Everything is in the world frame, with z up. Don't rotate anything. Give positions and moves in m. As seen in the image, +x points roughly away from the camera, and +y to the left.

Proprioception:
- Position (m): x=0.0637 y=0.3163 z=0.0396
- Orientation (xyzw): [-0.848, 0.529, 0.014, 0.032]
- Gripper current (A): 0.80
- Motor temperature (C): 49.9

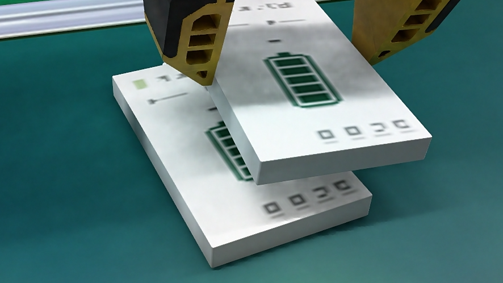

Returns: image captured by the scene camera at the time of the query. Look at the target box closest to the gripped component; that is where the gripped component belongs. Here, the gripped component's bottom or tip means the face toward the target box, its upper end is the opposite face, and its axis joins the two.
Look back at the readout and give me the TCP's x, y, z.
x=0.0637 y=0.3163 z=0.0396
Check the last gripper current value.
0.80 A
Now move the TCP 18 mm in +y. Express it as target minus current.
x=0.0000 y=0.0180 z=0.0000
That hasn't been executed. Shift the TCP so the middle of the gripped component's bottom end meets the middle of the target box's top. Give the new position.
x=0.0477 y=0.3402 z=0.0200
